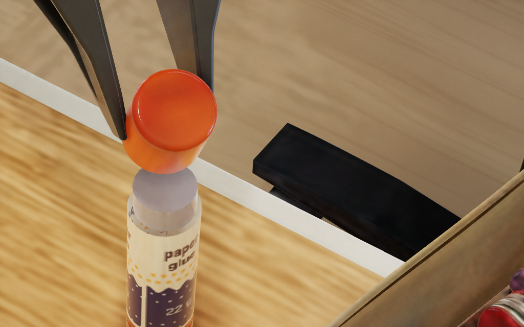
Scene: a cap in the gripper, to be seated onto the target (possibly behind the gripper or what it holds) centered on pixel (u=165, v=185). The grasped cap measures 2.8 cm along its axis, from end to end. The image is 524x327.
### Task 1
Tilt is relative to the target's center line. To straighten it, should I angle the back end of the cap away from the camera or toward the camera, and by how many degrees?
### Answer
Away from the camera, 23 degrees

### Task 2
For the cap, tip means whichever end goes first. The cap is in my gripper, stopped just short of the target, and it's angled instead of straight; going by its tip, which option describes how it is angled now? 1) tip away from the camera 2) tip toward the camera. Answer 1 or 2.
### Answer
1

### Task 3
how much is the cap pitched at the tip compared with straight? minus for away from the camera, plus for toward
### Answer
-23°

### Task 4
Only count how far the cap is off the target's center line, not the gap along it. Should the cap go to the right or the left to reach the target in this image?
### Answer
The right

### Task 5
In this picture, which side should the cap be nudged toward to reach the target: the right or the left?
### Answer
It should be nudged toward the right.

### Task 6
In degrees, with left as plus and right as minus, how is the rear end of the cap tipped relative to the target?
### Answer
-7°

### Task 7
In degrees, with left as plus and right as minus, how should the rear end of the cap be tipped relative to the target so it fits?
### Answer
+7°

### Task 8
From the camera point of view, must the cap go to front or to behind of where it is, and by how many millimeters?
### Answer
To front, 2 mm

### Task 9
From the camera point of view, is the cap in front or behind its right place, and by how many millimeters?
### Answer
Behind, 2 mm
